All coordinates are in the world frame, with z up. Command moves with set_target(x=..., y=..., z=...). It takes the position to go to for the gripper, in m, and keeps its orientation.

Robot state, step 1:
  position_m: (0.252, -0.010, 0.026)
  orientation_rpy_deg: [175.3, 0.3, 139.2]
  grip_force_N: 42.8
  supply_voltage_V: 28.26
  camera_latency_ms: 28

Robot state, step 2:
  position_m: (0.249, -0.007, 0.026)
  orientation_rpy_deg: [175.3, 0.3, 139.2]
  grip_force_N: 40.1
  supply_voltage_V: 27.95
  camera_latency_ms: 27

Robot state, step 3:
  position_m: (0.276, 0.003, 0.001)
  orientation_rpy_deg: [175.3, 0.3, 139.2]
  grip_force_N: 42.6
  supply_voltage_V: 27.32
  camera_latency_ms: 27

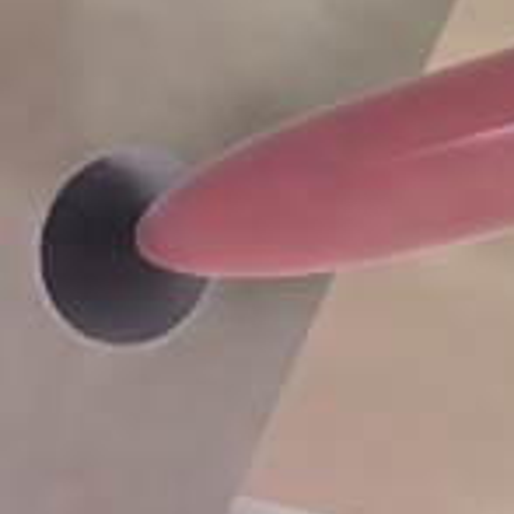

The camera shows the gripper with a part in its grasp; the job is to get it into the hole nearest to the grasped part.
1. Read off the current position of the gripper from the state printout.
(0.276, 0.003, 0.001)

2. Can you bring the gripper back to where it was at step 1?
set_target(x=0.252, y=-0.010, z=0.026)

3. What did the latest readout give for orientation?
[175.3, 0.3, 139.2]
